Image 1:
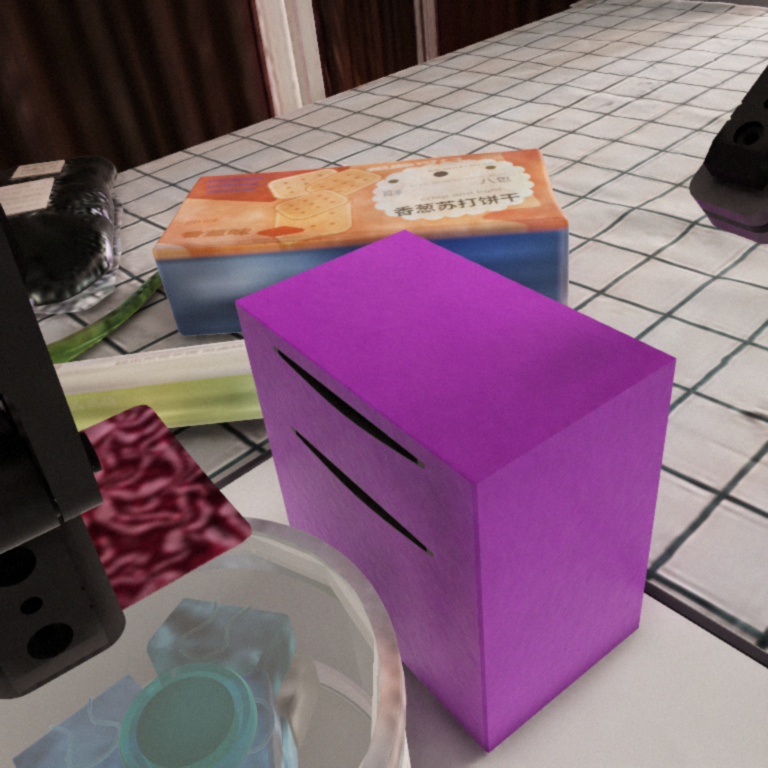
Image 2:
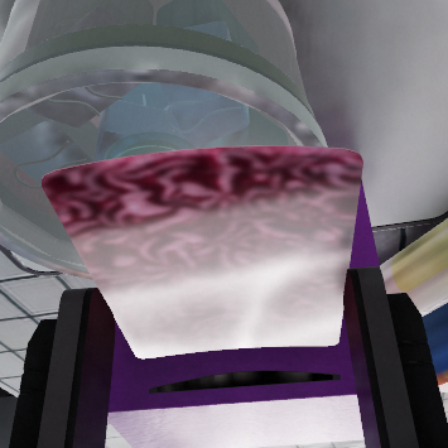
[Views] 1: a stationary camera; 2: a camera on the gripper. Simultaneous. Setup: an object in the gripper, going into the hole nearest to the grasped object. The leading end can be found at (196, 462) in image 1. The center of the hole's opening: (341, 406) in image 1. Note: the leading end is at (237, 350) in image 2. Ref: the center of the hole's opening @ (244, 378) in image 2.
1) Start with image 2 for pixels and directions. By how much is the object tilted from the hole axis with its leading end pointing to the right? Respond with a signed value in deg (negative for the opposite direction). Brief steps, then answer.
Leading end at (237, 350)
50 mm back along its center line: (220, 261)
If it were straight, that would be at (217, 265)
The difference has a component of 3.8 px to the right
At about 4.64 px/mm, that's 3.8 / 4.64 = 0.8 mm
Its rear end leans asin(0.8 / 50) = 1° that way, so its leading end points to the left
Answer: -1
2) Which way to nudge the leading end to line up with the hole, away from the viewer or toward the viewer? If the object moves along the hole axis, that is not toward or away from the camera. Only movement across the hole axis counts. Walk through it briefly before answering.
Image 2: leading end at (237, 350), hole at (244, 378)
Image 1: leading end at (196, 462), hole at (341, 406)
Let g be the gap along the axis, d the offset away from image 2's camera, and s the offset to the right in image 2
s ≈ 0.1 mm
In image 2 it looks 7.6 mm out along the axis: 0.32 g + 0.95 d = 7.6
In image 1 it looks 33.0 mm out along the axis: 0.93 g + 0.18 d + 0.33 s = 33.0
Solving: g = 36.3 mm, d = -4.2 mm
Answer: Away
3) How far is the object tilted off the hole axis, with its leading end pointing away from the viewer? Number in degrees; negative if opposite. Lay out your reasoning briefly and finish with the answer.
If it were straight, the object would be seen about 21° from end-on
It's seen about 22° from end-on
Its rear end leans 22 - 21 = 1° away from the viewer, so its leading end points toward the viewer
Answer: -1
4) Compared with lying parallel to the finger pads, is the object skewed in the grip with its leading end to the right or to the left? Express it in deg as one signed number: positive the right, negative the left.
0
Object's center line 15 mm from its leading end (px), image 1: (130, 496)
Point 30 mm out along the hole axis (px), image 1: (229, 464)
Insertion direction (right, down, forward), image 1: [0.80, -0.42, 0.43]
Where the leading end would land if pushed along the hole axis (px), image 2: (247, 391)
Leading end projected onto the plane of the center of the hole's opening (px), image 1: (336, 390)
